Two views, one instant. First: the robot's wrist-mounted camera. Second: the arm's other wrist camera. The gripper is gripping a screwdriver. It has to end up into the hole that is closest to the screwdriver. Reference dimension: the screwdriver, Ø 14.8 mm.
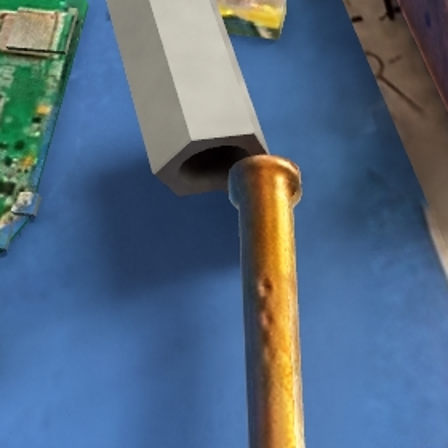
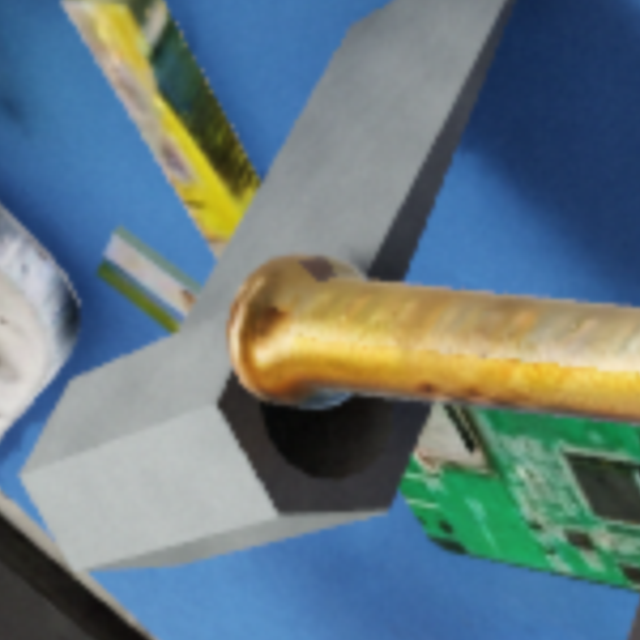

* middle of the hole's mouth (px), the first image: (214, 166)
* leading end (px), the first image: (264, 169)
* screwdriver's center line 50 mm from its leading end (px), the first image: (274, 412)
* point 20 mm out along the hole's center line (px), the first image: (240, 251)
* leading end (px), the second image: (283, 328)
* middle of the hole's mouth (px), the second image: (329, 402)
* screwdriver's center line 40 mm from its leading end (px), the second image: (546, 357)
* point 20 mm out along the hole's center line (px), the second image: (432, 367)
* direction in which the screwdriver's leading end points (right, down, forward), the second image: [-0.71, 0.05, 0.71]
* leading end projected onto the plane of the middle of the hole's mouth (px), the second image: (265, 335)
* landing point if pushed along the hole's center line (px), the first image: (258, 154)
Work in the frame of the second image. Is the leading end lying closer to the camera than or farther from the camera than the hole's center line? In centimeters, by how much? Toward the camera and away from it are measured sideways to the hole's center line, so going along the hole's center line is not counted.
closer, 0.44 cm
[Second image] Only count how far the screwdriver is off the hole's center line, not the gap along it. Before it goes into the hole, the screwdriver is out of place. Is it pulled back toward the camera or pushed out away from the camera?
Pulled back
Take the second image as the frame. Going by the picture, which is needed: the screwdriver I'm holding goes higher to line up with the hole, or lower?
lower
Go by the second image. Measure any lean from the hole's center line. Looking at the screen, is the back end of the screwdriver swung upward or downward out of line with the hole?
downward
